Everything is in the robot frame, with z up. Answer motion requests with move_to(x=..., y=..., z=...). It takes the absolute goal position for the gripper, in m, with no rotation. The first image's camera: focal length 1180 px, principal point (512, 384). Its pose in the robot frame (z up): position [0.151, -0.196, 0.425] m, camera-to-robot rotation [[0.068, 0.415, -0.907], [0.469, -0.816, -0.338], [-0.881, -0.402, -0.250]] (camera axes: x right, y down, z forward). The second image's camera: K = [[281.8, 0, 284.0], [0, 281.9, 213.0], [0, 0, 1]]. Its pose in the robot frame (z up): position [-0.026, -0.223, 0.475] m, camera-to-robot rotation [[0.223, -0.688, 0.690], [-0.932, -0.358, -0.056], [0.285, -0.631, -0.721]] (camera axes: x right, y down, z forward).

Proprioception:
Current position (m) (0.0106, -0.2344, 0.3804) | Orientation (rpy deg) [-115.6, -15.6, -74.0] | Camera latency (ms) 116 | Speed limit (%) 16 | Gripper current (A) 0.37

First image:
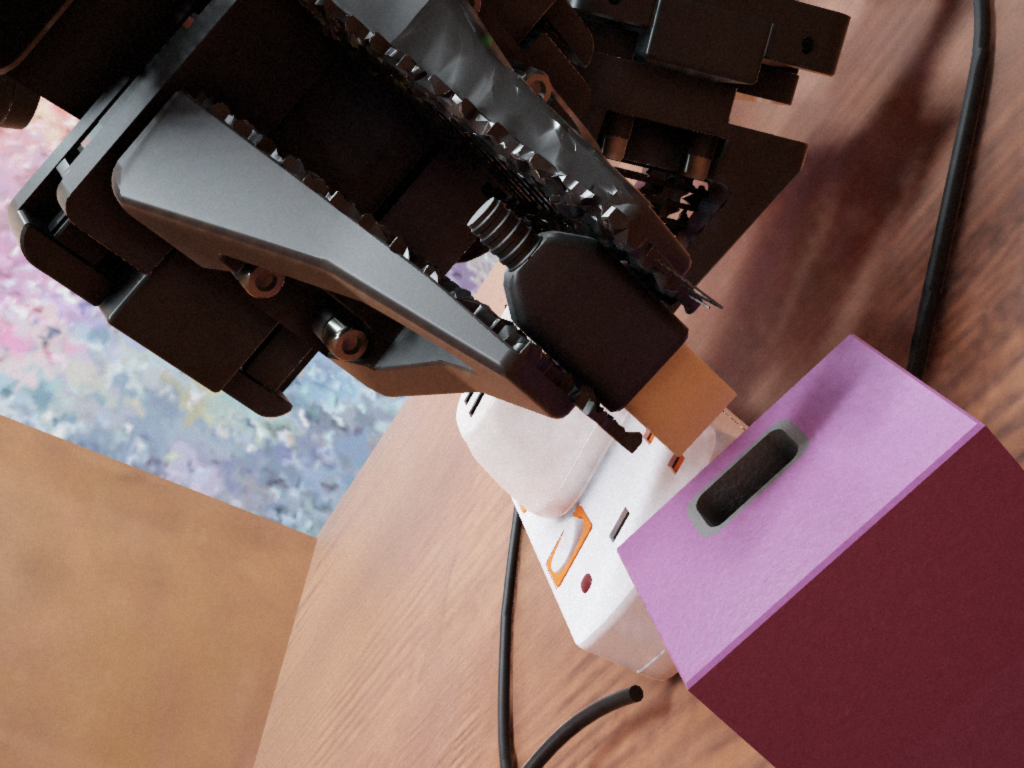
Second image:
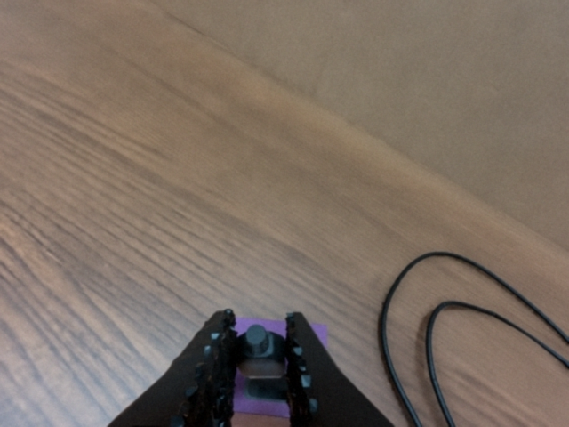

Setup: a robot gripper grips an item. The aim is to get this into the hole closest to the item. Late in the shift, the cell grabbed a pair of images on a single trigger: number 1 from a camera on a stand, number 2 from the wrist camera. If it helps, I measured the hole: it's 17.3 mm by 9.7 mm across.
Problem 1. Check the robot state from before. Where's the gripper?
(0.0106, -0.2344, 0.3804)
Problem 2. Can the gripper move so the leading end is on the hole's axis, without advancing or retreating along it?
move_to(x=0.0094, y=-0.2356, z=0.3808)
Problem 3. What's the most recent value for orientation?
[-115.6, -15.6, -74.0]
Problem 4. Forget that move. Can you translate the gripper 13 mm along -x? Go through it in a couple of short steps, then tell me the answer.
Now at (0.0106, -0.2344, 0.3804)
Move by (-0.0130, 0.0000, 0.0000)
x: 0.0106 - 0.0130 = -0.0024
y: -0.2344 + 0.0000 = -0.2344
z: 0.3804 + 0.0000 = 0.3804
Final answer: move_to(x=-0.0024, y=-0.2344, z=0.3804)
